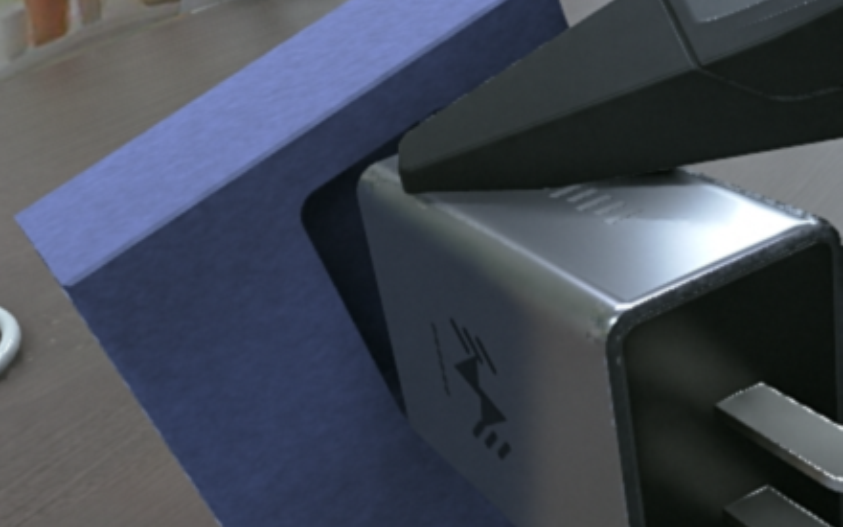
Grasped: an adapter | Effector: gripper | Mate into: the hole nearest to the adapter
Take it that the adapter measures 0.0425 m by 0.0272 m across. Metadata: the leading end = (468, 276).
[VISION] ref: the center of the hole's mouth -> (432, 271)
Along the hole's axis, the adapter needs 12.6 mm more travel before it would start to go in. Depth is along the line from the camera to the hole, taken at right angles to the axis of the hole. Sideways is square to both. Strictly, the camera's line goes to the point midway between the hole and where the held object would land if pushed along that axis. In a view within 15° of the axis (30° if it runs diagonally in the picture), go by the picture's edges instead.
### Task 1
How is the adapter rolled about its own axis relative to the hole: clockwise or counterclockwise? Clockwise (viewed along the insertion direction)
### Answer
Clockwise
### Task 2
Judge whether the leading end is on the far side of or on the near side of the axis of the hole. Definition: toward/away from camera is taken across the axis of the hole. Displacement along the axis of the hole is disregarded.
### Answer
Near side
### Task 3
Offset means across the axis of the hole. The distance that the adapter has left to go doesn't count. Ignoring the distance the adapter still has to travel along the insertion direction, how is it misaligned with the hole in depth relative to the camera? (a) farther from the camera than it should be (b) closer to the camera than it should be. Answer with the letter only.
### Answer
b
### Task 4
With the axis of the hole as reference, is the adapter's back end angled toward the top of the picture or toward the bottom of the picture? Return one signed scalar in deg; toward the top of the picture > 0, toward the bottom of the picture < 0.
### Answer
-1
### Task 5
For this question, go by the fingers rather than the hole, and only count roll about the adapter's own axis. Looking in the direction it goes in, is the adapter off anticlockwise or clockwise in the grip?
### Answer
clockwise
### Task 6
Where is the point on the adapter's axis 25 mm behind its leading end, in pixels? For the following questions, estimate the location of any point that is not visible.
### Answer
(578, 346)
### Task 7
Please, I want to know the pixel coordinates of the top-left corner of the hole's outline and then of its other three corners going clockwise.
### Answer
(291, 205), (455, 95), (554, 329), (410, 430)
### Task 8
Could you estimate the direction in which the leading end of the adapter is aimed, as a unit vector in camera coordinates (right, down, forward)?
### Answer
[-0.34, -0.35, 0.87]
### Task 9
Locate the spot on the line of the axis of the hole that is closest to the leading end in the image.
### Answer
(477, 299)
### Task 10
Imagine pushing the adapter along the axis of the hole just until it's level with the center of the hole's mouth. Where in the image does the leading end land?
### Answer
(423, 249)
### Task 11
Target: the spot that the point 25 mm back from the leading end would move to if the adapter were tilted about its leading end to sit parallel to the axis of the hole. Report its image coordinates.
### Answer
(580, 341)
